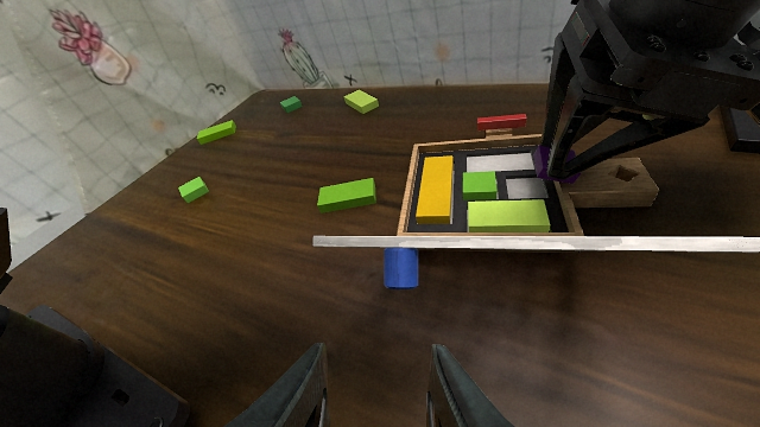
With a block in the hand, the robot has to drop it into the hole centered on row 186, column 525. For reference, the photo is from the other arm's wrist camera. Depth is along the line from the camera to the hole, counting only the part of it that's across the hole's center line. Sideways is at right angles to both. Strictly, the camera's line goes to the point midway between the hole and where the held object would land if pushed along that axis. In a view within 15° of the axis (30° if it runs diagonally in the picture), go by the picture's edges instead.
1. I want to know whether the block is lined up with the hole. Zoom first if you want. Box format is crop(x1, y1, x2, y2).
crop(450, 90, 620, 260)
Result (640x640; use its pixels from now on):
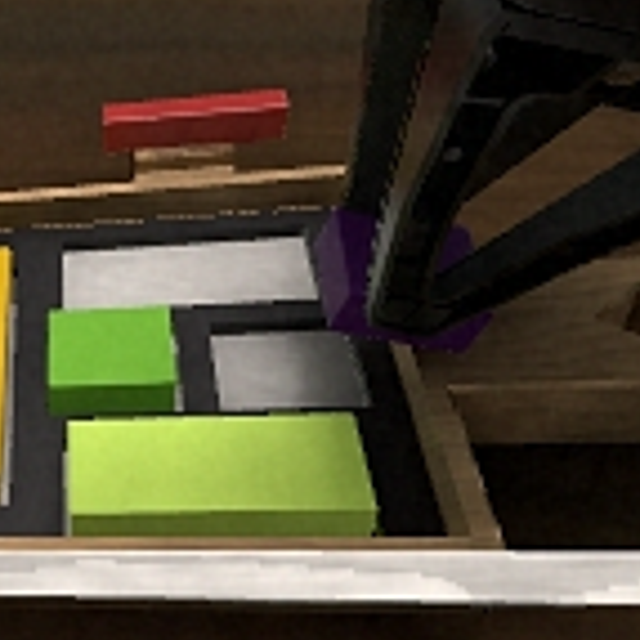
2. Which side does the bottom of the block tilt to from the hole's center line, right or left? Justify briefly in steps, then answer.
Bottom at (385, 297)
10 mm back along its center line: (409, 262)
If it were straight, that would be at (394, 258)
The difference has a component of 16.2 px right
At about 5.6 px/mm, that's 16.2 / 5.6 = 2.9 mm
Its top leans asin(2.9 / 10) = 17° that way, so its bottom points left
=> left
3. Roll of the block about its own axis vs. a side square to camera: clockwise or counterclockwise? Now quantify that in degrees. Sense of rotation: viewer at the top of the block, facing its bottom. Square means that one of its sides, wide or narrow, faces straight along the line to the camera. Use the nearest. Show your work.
Across its bottom, its midline runs from (319, 286) to (452, 308)
Square to the camera, that would run from (323, 267) to (450, 329)
So it's rolled about 28° counterclockwise
=> counterclockwise, 28°
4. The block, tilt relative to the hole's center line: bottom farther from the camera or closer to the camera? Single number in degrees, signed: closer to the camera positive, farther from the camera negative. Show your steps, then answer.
Bottom at (385, 297)
10 mm back along its center line: (409, 262)
If it were straight, that would be at (394, 258)
The difference has a component of 0.8 px closer to the camera
At about 2.96 px/mm, that's 0.8 / 2.96 = 0.3 mm
Its top leans asin(0.3 / 10) = 2° that way, so its bottom points farther from the camera
=> -2
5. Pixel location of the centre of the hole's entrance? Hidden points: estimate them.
(286, 362)
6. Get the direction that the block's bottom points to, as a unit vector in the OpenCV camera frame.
[-0.04, 0.60, 0.80]
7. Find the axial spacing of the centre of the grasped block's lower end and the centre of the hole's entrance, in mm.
15.8 mm
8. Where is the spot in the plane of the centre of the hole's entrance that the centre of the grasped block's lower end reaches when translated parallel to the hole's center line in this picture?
(373, 355)
